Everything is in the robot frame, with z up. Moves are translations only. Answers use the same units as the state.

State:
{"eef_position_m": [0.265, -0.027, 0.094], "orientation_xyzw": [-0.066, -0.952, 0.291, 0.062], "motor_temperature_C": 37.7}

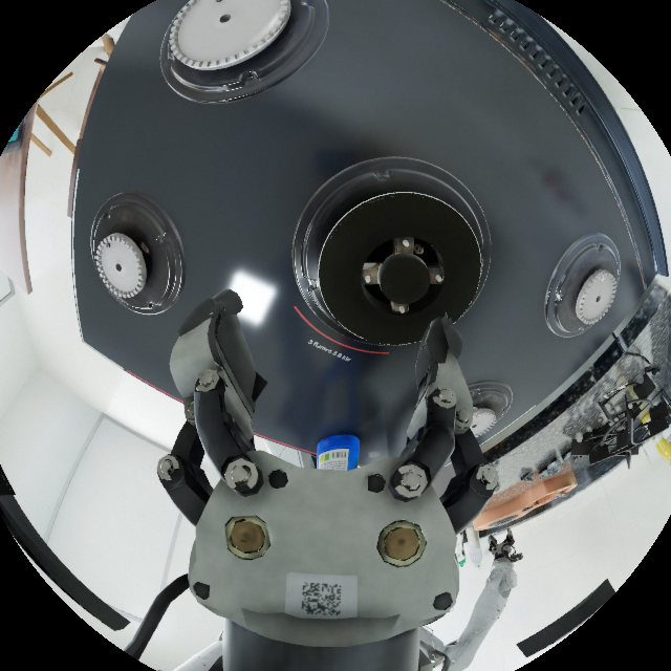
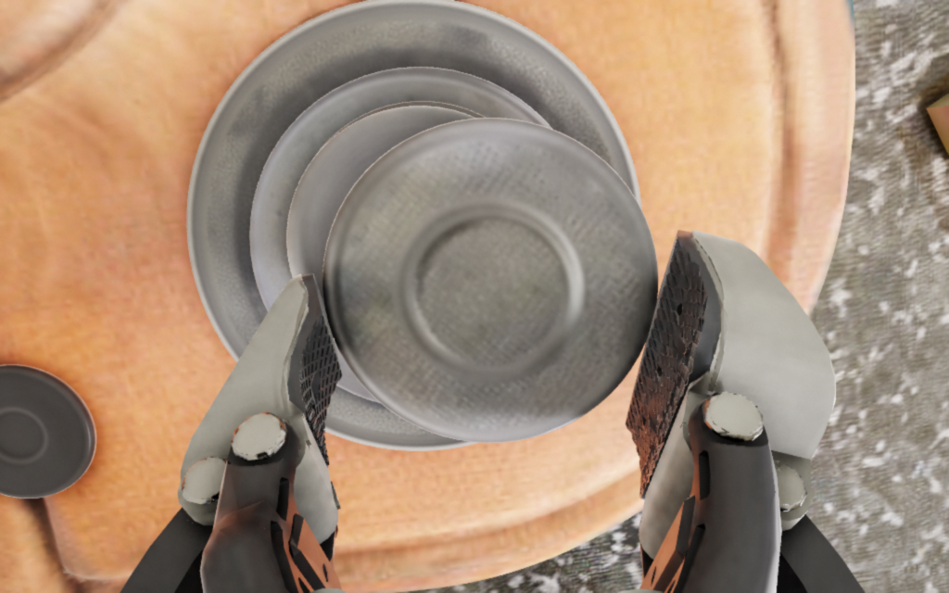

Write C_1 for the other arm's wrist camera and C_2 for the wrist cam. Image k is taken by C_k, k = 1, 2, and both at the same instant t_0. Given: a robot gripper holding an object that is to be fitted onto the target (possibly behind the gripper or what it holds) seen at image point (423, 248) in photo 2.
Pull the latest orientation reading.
[-0.066, -0.952, 0.291, 0.062]
